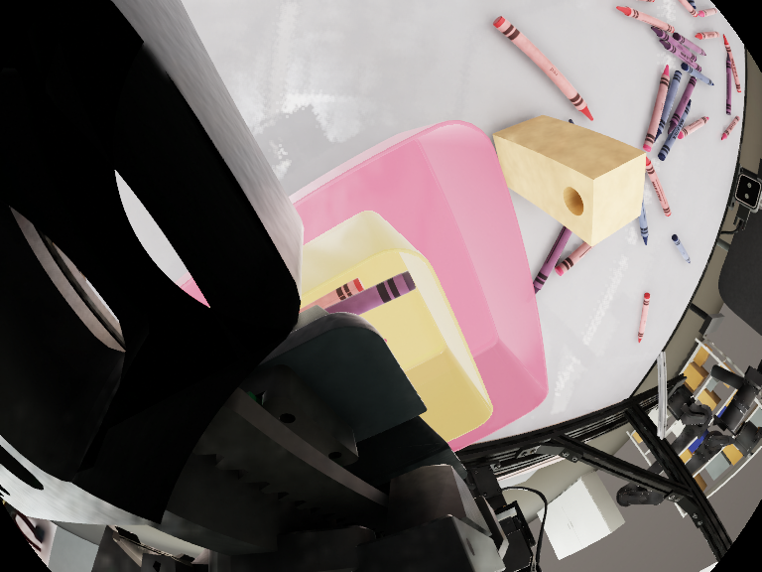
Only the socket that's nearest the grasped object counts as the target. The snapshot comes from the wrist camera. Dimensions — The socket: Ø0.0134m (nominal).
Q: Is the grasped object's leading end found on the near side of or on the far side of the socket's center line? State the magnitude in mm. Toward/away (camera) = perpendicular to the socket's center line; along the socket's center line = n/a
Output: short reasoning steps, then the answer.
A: Leading end at (412, 279), socket at (573, 201)
Gap along the axis ≈ 77.9 mm
Pushed straight in, it lands at (567, 199)
Its miss has a component of 4.6 px to the far side
Scale that way ≈ 1.22 px/mm
Offset = 4.6 / 1.22 = 3.8 mm
Answer: 3.8 mm to the far side
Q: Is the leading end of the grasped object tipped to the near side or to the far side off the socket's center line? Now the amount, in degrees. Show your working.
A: If it were straight, the grasped object would be seen about 89° from end-on
It's seen about 90° from end-on
Its back end leans 90 - 89 = 1° to the far side, so its leading end points to the near side
Answer: 1° to the near side
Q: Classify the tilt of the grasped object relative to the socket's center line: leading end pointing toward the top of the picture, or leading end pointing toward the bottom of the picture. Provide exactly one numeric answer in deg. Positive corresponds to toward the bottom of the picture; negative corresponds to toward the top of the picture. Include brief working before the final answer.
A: Leading end at (412, 279)
30 mm back along its center line: (344, 310)
If it were straight, that would be at (345, 313)
The difference has a component of 3.0 px toward the top of the picture
At about 2.49 px/mm, that's 3.0 / 2.49 = 1.2 mm
Its back end leans asin(1.2 / 30) = 2° that way, so its leading end points toward the bottom of the picture
Answer: 2
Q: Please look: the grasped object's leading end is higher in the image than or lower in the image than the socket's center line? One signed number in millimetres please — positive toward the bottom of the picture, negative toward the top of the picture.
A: -2.1
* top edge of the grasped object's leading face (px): (408, 269)
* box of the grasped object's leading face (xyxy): [408, 269, 416, 288]
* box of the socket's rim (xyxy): [563, 186, 583, 215]
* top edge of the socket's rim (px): (565, 187)
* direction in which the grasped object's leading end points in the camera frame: [0.90, -0.42, -0.11]
